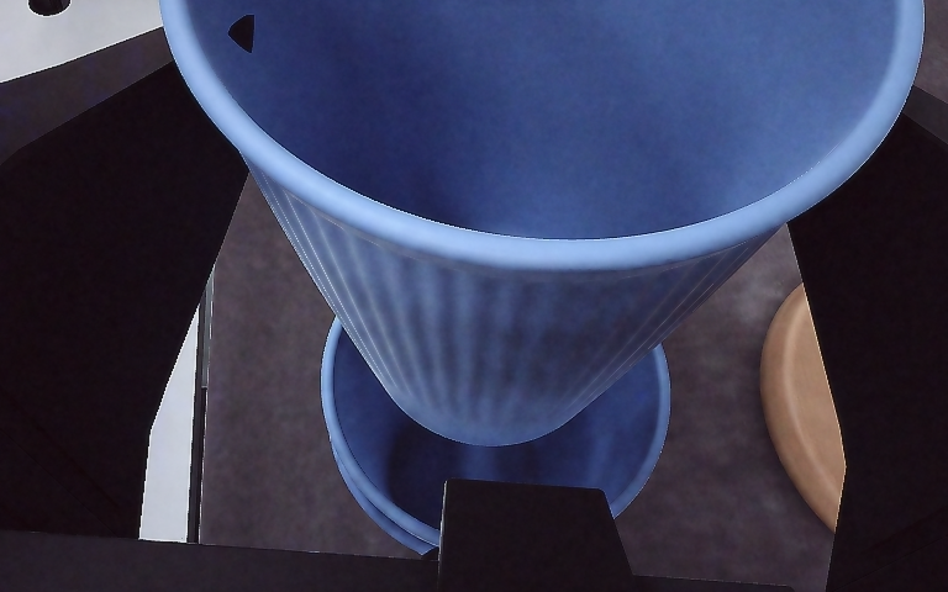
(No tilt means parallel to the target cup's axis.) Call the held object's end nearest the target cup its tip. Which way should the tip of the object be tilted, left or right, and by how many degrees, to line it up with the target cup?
Left, 3 degrees

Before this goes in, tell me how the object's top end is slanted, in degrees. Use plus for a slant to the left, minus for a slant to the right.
+3°

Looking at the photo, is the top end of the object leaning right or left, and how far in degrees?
Left, 3°

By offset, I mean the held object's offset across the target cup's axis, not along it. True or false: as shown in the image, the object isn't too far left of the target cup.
False

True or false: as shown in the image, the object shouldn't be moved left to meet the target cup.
True

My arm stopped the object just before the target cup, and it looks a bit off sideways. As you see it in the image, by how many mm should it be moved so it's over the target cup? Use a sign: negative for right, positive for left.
-5.3 mm

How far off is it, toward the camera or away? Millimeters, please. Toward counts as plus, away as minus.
-7.3 mm
